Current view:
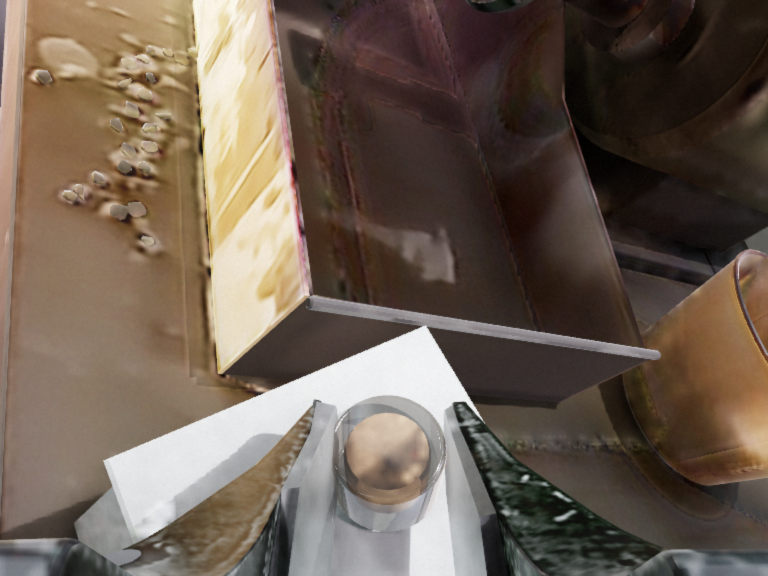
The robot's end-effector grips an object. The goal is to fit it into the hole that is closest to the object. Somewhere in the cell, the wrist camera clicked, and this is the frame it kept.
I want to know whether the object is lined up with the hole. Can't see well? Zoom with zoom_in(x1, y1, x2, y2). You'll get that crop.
zoom_in(260, 266, 570, 576)
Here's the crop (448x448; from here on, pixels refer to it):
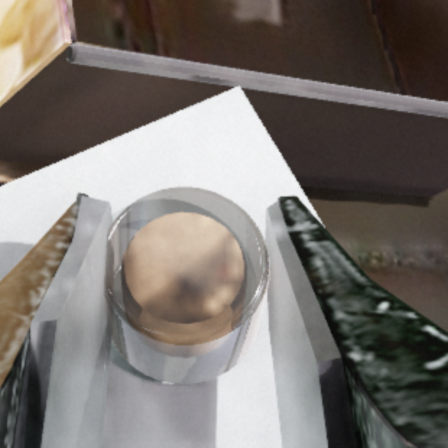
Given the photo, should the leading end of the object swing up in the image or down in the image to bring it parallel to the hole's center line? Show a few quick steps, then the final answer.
Leading end at (183, 306)
10 mm back along its center line: (184, 278)
If it were straight, that would be at (196, 288)
The difference has a component of 9.3 px up in the image
At about 6.7 px/mm, that's 9.3 / 6.7 = 1.4 mm
Its back end leans asin(1.4 / 10) = 8° that way, so its leading end points down in the image
=> Up
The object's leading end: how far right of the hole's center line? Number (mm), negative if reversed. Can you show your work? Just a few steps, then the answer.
Leading end at (183, 306), hole at (168, 286)
Gap along the axis ≈ 3.7 mm
Pushed straight in, it lands at (178, 312)
Its miss has a component of 10.7 px right
Scale that way ≈ 6.13 px/mm
Offset = 10.7 / 6.13 = 1.7 mm
=> +1.7
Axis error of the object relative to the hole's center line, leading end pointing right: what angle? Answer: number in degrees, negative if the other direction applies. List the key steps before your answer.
Leading end at (183, 306)
10 mm back along its center line: (184, 278)
If it were straight, that would be at (196, 288)
The difference has a component of 12.4 px left
At about 6.63 px/mm, that's 12.4 / 6.63 = 1.9 mm
Its back end leans asin(1.9 / 10) = 11° that way, so its leading end points right
=> +11
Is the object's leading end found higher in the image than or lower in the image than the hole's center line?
Lower
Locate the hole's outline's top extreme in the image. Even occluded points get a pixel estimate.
(168, 198)
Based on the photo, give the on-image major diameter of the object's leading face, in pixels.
157
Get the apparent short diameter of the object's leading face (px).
150
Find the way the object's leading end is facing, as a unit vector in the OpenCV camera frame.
[-0.01, 0.62, 0.78]
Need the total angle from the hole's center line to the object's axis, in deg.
13
